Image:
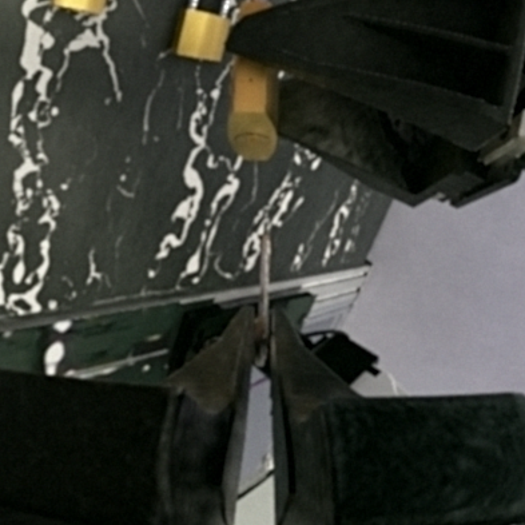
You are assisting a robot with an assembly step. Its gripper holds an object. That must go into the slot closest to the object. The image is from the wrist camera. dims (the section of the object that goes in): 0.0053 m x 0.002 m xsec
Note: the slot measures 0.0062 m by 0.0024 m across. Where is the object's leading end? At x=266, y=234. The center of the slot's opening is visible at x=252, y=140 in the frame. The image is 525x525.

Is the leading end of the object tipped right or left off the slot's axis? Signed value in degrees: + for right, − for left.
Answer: 0
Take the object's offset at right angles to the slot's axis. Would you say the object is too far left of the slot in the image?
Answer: No
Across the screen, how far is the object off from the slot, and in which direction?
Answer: 6 mm to the right
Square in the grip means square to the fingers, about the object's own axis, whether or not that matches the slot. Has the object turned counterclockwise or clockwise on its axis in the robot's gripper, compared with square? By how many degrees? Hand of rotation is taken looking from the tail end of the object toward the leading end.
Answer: Can't tell exactly from this view: probably between 2 deg clockwise and 36 deg counterclockwise. A closer look or another angle would help.
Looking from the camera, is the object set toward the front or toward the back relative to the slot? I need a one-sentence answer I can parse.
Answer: It is set toward the front.
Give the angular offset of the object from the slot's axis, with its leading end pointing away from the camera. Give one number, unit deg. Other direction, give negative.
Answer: -7
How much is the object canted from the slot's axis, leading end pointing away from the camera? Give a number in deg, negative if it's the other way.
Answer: -7
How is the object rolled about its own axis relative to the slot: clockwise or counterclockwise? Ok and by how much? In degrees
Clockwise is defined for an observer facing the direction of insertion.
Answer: Unclear from this view: probably between 22 deg clockwise and 16 deg counterclockwise. I'd look again from closer, or from another side.
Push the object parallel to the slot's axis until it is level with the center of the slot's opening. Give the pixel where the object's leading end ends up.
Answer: x=270, y=139
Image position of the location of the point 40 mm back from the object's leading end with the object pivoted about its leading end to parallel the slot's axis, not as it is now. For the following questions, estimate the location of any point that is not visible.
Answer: x=259, y=363
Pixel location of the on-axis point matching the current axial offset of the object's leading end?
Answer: x=247, y=234
